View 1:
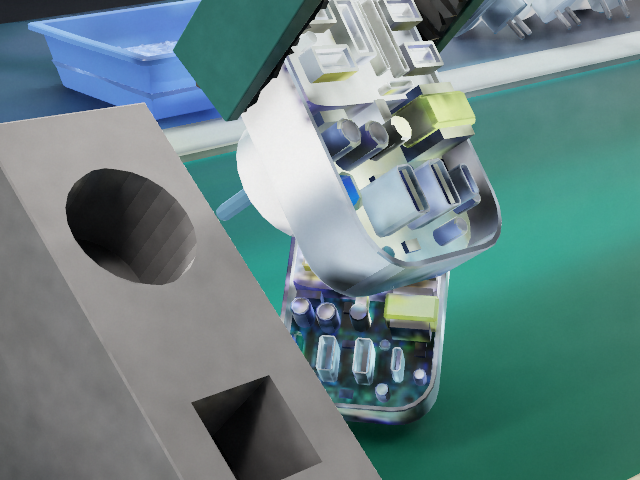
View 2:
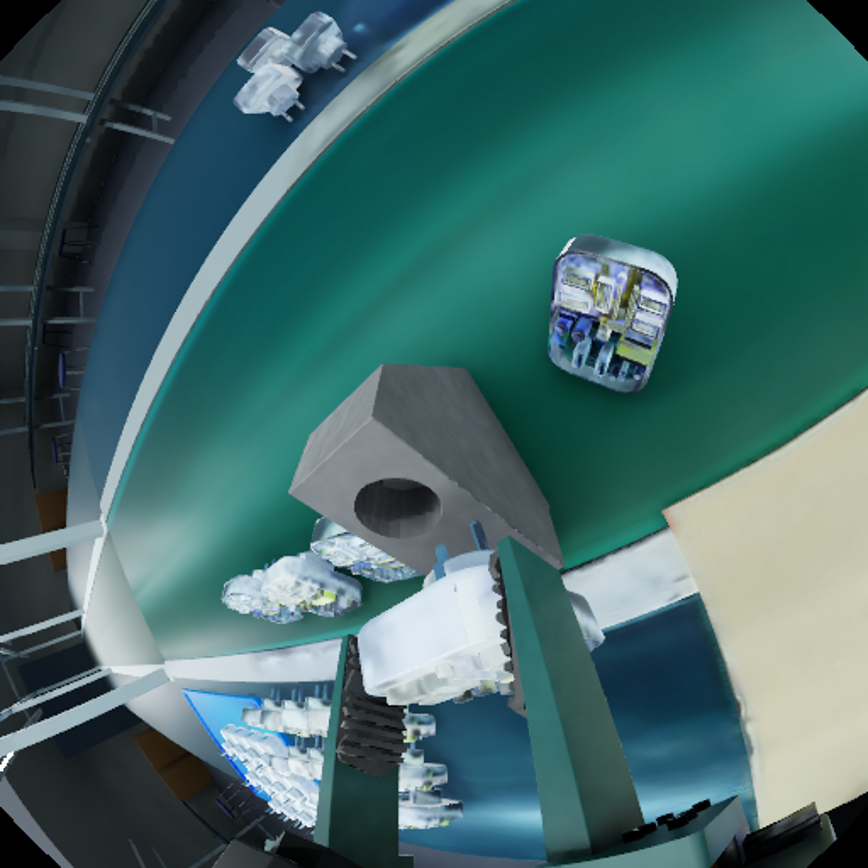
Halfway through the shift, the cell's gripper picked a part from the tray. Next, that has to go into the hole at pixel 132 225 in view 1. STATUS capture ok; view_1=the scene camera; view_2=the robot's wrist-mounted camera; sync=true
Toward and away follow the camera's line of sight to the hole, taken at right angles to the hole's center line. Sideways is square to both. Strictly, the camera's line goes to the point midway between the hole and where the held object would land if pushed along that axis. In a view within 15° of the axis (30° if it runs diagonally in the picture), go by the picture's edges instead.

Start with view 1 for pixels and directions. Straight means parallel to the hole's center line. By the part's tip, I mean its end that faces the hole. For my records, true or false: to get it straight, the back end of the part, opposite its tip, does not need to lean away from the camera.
False

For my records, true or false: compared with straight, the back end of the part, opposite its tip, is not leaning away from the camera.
True

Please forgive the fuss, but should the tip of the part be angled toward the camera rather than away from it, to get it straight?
Yes

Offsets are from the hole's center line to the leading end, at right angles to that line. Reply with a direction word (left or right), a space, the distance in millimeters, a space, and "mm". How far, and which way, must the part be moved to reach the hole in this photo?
left 22.7 mm

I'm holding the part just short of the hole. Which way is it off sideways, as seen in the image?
Right.

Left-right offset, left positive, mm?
-22.7 mm

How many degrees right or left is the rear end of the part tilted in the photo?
12° right.

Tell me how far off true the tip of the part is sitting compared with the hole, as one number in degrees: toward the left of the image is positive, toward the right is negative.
12°

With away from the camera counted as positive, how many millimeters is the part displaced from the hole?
11.9 mm

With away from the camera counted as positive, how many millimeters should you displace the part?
-11.9 mm

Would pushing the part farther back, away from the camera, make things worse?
Yes
